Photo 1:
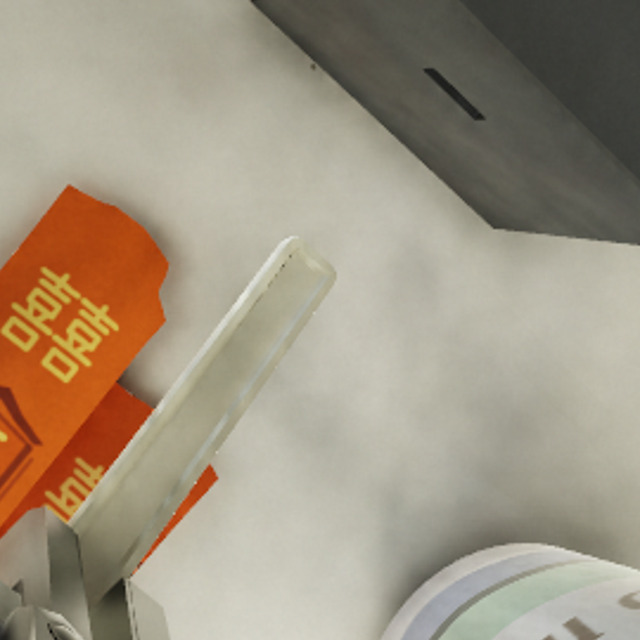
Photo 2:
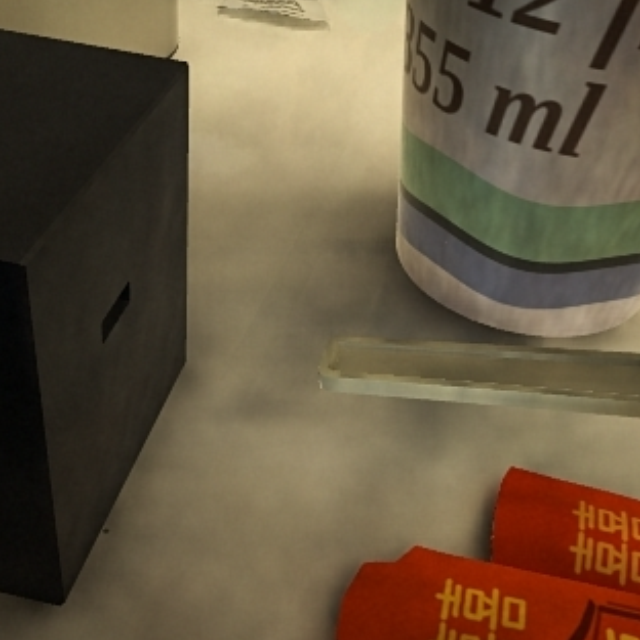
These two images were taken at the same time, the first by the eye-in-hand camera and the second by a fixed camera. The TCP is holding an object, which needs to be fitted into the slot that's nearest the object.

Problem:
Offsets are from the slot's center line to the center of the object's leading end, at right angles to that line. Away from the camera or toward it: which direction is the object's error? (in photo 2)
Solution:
Toward the camera.
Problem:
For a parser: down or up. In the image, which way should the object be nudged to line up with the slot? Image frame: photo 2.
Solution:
up
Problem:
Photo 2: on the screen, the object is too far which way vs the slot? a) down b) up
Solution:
a
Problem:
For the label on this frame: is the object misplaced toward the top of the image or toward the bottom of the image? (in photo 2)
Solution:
Bottom
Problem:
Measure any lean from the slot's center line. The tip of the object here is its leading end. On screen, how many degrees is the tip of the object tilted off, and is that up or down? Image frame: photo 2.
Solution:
7°, down
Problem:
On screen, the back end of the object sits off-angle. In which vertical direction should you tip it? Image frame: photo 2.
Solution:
Down
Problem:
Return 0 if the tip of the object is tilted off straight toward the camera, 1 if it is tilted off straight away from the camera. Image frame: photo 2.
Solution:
1
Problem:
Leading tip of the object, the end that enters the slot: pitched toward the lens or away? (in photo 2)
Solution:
Away
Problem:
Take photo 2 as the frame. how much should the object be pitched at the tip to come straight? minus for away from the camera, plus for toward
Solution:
+8°
